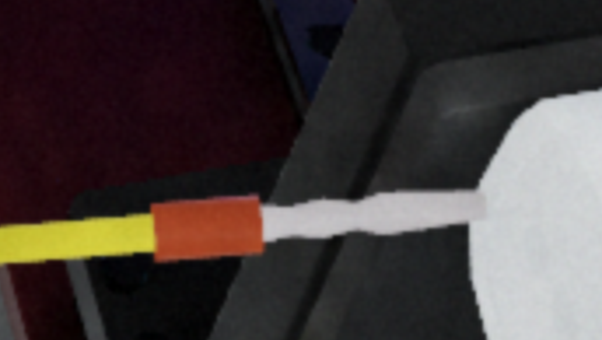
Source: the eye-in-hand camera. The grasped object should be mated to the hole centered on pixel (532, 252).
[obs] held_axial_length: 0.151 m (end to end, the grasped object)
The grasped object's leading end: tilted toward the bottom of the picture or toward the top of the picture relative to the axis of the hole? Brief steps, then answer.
Leading end at (484, 205)
20 mm back along its center line: (109, 236)
If it were straight, that would be at (125, 266)
The difference has a component of 33.5 px toward the top of the picture
At about 19.06 px/mm, that's 33.5 / 19.06 = 1.8 mm
Its back end leans asin(1.8 / 20) = 5° that way, so its leading end points toward the bottom of the picture
Answer: down
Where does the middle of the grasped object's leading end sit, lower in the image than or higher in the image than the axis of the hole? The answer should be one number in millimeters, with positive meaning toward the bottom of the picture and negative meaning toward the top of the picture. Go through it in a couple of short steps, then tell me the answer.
Leading end at (484, 205), hole at (532, 252)
Gap along the axis ≈ 1.5 mm
Pushed straight in, it lands at (509, 200)
Its miss has a component of 55.1 px toward the top of the picture
Scale that way ≈ 18.95 px/mm
Offset = 55.1 / 18.95 = 2.9 mm
Answer: -2.9
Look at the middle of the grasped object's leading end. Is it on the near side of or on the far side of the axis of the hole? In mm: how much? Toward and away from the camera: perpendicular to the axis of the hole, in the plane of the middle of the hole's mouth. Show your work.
Leading end at (484, 205), hole at (532, 252)
Gap along the axis ≈ 1.5 mm
Pushed straight in, it lands at (509, 200)
Its miss has a component of 12.0 px to the far side
Scale that way ≈ 7.82 px/mm
Offset = 12.0 / 7.82 = 1.5 mm
Answer: 1.5 mm to the far side
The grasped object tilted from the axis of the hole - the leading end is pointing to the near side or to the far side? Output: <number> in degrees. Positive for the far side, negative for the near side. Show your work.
If it were straight, the grasped object would be seen about 67° from end-on
It's seen about 79° from end-on
Its back end leans 79 - 67 = 12° to the far side, so its leading end points to the near side
Answer: -12
